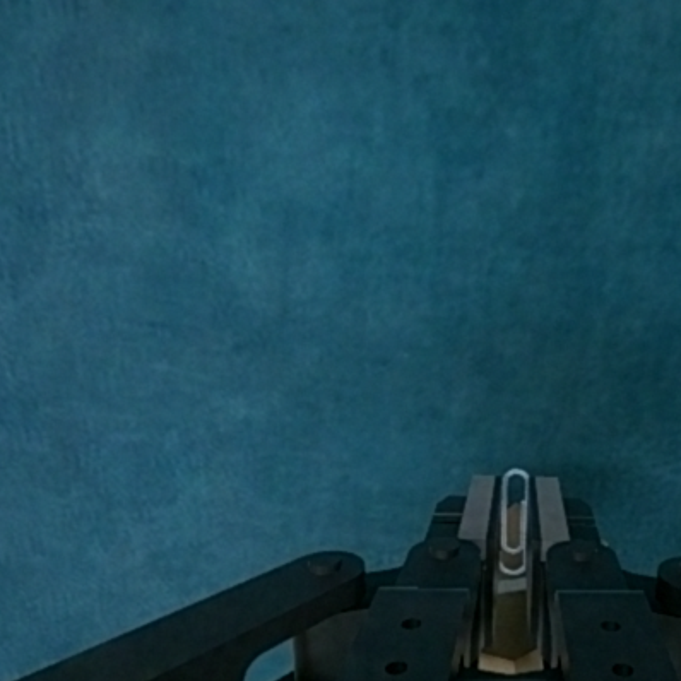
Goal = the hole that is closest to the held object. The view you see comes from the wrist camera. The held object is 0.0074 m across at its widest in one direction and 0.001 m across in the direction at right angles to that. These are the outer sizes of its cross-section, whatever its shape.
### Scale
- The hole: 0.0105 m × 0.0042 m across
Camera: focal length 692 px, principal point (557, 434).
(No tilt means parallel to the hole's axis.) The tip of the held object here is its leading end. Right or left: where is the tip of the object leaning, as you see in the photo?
left

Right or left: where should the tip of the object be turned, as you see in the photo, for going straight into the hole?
right

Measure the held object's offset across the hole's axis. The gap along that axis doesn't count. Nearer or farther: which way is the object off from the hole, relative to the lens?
Farther

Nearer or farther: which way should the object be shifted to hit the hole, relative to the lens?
Nearer
